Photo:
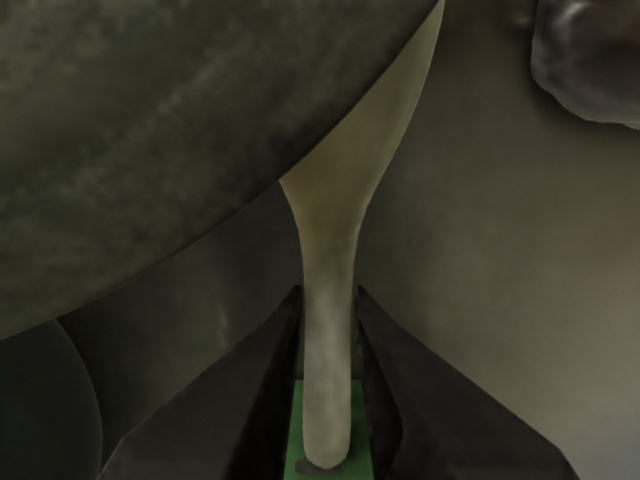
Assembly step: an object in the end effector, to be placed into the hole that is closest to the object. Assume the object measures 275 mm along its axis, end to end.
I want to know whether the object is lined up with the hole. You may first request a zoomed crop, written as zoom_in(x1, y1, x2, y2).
zoom_in(200, 260, 420, 480)
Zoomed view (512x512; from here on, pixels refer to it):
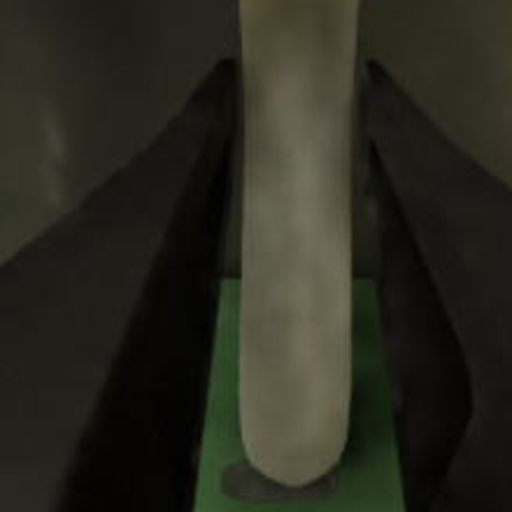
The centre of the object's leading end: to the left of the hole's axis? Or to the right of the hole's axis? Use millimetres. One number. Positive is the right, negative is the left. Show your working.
Leading end at (294, 467), hole at (279, 479)
Gap along the axis ≈ 1.2 mm
Pushed straight in, it lands at (294, 471)
Its miss has a component of 14.4 px to the right
Scale that way ≈ 4.07 px/mm
Offset = 14.4 / 4.07 = 3.5 mm
=> 3.5
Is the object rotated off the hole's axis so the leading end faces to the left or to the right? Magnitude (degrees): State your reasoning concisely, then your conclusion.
Leading end at (294, 467)
50 mm back along its center line: (296, 303)
If it were straight, that would be at (297, 284)
The difference has a component of 1.2 px to the left
At about 4.37 px/mm, that's 1.2 / 4.37 = 0.3 mm
Its tail end leans asin(0.3 / 50) = 0° that way
=> 0 degrees
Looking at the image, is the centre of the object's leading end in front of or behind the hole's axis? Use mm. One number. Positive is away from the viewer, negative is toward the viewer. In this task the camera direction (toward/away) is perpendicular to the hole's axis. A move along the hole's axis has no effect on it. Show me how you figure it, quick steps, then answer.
Leading end at (294, 467), hole at (279, 479)
Gap along the axis ≈ 1.2 mm
Pushed straight in, it lands at (294, 471)
Its miss has a component of 8.5 px away from the viewer
Scale that way ≈ 4.53 px/mm
Offset = 8.5 / 4.53 = 1.9 mm
=> 1.9
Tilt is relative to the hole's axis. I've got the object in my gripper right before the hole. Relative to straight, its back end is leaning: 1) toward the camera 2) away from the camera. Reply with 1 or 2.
1
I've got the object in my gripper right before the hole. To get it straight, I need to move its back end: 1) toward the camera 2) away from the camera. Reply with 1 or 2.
2
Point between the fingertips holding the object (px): (298, 82)
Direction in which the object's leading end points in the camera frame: [0.00, 0.97, 0.24]
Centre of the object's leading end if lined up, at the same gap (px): (279, 475)
